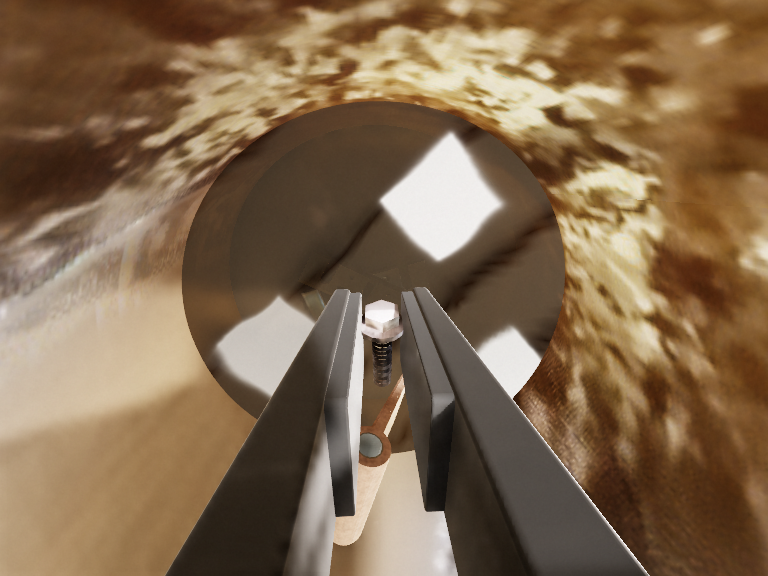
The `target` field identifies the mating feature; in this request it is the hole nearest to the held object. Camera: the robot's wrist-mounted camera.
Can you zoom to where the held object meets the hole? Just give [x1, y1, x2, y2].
[280, 260, 500, 480]
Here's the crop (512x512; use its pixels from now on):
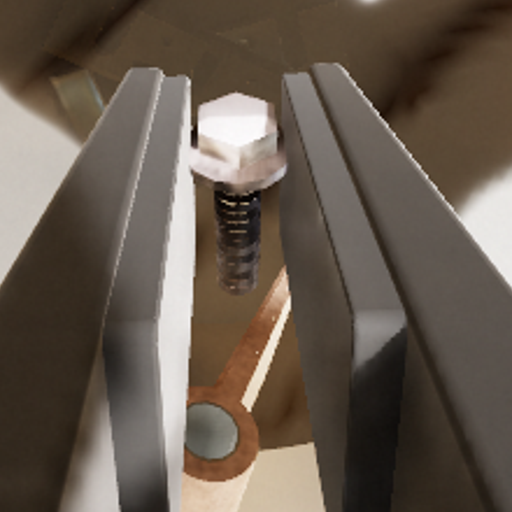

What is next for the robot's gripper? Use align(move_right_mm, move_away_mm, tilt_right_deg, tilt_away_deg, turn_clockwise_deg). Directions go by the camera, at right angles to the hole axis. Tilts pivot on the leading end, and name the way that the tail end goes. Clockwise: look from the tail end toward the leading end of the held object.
align(2.5, -1.9, 11, 16, 0)

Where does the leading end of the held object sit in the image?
(238, 281)

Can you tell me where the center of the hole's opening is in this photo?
(208, 430)

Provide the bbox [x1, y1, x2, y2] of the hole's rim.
[179, 403, 237, 458]

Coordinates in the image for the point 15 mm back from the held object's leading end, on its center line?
(237, 200)

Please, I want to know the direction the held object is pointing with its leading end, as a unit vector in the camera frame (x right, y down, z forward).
[0.00, 0.84, 0.54]

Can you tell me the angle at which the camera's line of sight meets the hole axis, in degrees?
41

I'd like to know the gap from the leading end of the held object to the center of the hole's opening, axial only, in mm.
24.6

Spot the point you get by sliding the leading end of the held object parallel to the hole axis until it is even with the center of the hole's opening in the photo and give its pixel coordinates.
(195, 413)

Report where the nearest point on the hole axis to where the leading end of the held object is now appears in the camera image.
(253, 296)

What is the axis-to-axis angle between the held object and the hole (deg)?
19
